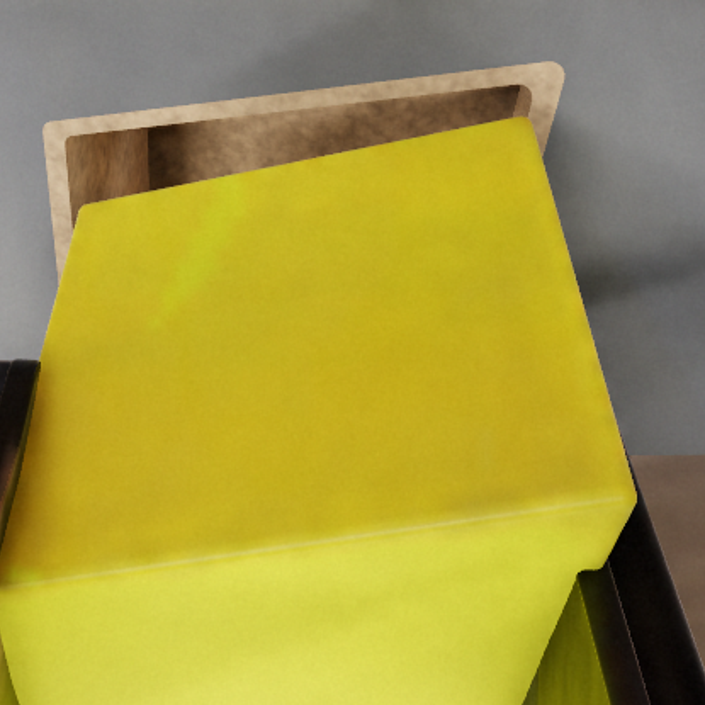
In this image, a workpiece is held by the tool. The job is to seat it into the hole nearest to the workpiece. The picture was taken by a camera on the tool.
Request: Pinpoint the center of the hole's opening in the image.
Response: (271, 266)
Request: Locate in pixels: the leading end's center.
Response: (283, 289)
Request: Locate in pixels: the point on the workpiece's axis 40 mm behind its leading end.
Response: (271, 671)
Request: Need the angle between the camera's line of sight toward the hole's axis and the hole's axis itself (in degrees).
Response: 38.9 deg
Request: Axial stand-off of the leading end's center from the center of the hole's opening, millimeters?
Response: 7 mm
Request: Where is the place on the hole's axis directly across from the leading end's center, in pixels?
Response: (255, 307)
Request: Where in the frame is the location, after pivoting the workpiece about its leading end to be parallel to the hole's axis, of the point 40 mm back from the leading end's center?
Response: (148, 653)
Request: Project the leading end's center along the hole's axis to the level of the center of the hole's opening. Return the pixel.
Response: (298, 247)
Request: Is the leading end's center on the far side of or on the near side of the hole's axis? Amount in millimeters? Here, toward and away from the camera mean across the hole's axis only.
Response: near side, 3 mm
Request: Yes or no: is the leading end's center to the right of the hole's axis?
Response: yes
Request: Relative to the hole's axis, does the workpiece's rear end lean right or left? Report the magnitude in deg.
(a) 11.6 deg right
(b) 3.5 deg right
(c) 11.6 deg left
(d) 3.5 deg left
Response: a
